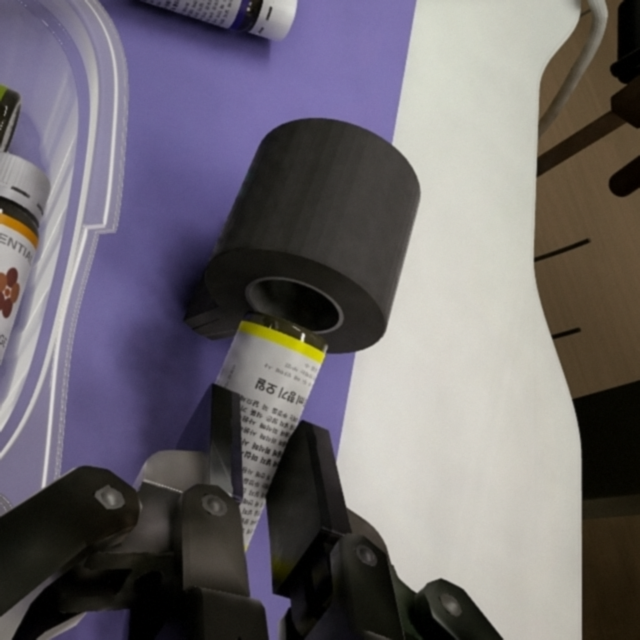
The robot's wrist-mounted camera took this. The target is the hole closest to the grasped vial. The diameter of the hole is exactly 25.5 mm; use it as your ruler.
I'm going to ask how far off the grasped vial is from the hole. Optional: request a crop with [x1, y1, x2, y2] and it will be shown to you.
[210, 260, 470, 520]
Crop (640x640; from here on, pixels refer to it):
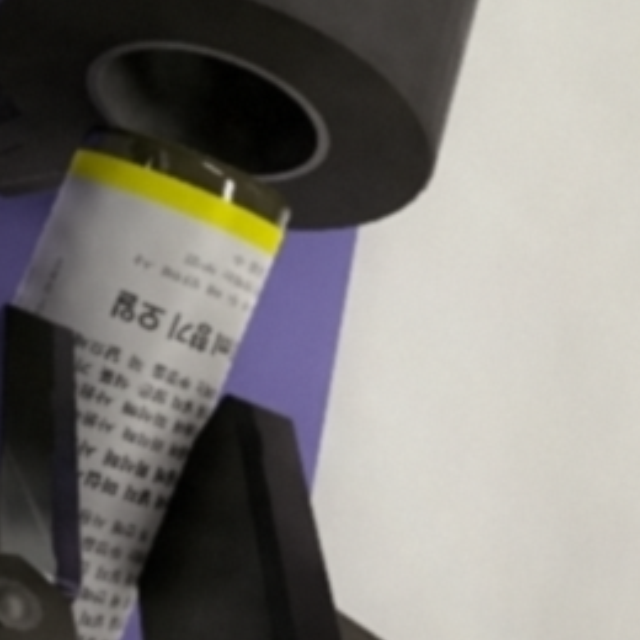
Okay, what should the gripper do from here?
Swing the grasped vial's rear end 3 degrees right and 20 degrees toward the camera, pivoting on its leading end. Then guide it straight in.
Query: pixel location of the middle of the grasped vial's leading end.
(192, 162)
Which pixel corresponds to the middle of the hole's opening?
(206, 115)
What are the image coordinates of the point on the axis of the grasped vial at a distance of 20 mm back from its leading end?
(122, 335)
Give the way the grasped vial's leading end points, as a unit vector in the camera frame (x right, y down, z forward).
[0.37, -0.92, 0.14]
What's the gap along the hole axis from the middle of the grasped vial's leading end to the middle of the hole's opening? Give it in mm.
6.1 mm
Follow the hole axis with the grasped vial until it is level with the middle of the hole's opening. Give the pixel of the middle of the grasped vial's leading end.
(209, 115)
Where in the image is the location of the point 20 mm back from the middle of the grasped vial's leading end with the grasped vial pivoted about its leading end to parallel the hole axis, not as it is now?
(135, 327)
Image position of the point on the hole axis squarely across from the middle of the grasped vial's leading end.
(190, 162)
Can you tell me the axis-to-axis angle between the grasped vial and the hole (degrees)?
20
